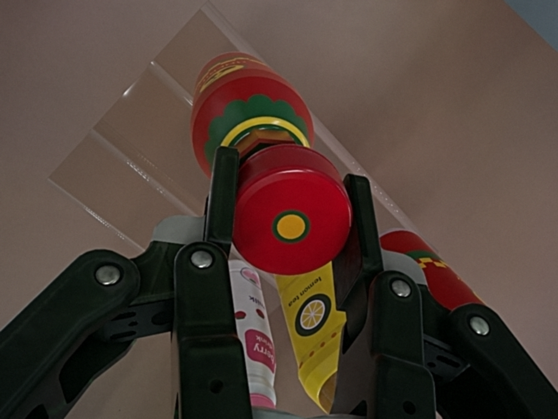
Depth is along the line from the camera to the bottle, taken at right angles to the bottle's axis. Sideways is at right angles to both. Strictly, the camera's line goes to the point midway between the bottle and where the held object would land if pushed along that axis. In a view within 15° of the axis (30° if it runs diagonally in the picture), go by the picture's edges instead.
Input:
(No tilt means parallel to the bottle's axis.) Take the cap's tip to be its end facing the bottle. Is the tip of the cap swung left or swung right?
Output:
It's swung right.
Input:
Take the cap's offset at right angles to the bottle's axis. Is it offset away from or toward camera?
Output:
Away
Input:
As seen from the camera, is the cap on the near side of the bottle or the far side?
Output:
far
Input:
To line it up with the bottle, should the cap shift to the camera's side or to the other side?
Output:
the camera's side
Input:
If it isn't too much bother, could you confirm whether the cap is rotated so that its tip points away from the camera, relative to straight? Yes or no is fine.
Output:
No
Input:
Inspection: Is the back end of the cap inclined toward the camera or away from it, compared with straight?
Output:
The back end is inclined 2° away from the camera.
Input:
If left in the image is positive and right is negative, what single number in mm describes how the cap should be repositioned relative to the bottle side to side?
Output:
+2.4 mm
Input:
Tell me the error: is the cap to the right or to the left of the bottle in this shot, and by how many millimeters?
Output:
To the right, 2.4 millimeters
